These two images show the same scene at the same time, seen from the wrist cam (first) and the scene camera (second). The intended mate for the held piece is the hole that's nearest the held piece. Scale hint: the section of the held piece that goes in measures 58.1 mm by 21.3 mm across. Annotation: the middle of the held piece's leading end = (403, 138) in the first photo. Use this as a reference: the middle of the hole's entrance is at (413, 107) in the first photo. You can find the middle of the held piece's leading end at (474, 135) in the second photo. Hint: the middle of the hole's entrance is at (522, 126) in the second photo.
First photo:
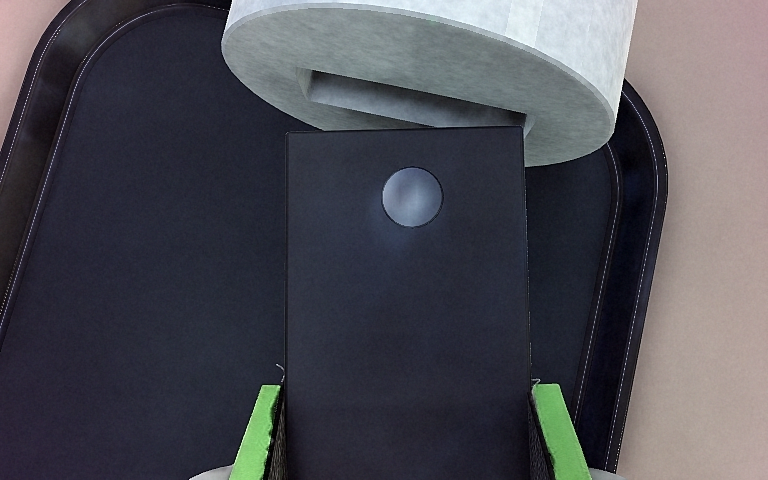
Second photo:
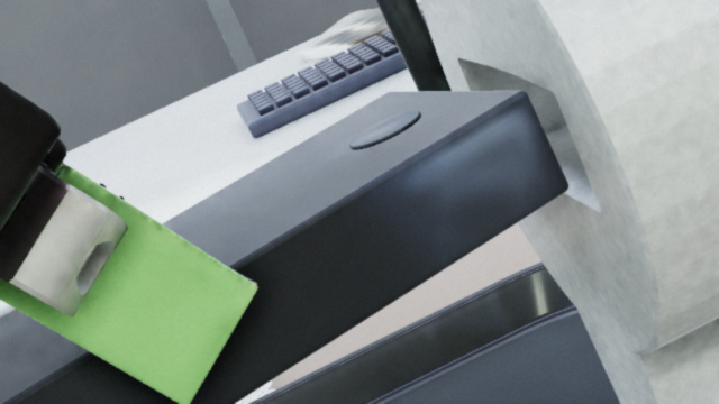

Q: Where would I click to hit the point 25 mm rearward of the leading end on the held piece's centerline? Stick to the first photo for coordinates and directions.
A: (405, 234)
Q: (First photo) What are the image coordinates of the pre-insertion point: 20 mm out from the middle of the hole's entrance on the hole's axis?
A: (397, 179)
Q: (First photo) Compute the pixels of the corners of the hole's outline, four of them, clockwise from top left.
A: (291, 64), (540, 115), (520, 144), (305, 99)
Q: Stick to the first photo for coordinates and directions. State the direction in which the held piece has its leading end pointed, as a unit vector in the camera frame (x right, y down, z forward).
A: [-0.02, -0.99, 0.10]
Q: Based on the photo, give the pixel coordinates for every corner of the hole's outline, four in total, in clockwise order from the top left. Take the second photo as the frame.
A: (455, 54), (552, 88), (602, 214), (498, 157)
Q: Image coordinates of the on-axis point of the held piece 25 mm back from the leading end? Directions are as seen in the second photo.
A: (372, 197)
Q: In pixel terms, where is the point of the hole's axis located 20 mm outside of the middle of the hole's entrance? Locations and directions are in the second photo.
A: (432, 170)
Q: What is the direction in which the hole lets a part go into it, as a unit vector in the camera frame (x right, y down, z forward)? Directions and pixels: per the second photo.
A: [0.89, -0.43, 0.11]
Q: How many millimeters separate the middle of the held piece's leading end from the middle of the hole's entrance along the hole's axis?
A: 9.5 mm
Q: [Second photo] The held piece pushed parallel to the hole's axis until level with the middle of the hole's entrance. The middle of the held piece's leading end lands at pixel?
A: (516, 114)
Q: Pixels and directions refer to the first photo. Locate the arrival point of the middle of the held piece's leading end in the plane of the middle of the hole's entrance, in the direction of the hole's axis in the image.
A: (411, 103)
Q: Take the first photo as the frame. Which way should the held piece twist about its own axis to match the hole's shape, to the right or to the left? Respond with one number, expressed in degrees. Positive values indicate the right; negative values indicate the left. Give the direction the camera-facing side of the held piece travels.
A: 1
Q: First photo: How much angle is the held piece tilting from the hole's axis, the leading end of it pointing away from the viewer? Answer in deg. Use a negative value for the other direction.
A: -1
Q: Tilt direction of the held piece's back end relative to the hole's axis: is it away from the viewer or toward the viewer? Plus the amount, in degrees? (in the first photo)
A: 1 degree away
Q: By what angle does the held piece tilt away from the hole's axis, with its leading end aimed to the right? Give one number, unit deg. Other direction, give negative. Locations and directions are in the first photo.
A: -13
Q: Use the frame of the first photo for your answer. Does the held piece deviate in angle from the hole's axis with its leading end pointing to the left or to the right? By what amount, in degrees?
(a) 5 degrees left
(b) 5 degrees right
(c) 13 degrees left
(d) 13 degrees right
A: c
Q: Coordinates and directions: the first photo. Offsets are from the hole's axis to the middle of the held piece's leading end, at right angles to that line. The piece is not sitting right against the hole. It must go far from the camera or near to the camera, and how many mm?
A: Far from the camera, by 2.6 mm.
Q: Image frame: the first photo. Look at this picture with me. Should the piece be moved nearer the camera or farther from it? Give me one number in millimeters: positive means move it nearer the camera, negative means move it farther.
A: -2.6 mm
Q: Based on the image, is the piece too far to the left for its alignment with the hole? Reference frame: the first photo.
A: Yes
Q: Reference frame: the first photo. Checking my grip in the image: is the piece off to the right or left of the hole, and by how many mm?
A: Left, 0.6 mm
